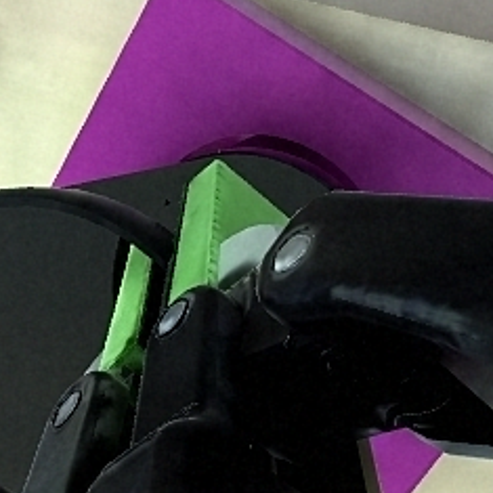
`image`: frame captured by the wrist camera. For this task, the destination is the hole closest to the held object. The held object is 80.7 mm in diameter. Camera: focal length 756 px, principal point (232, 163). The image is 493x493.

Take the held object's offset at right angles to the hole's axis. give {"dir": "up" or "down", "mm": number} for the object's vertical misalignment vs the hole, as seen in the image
{"dir": "down", "mm": 2}

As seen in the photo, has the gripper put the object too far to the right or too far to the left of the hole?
It has put it too far to the right.

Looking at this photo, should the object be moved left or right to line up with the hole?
It should be moved left.
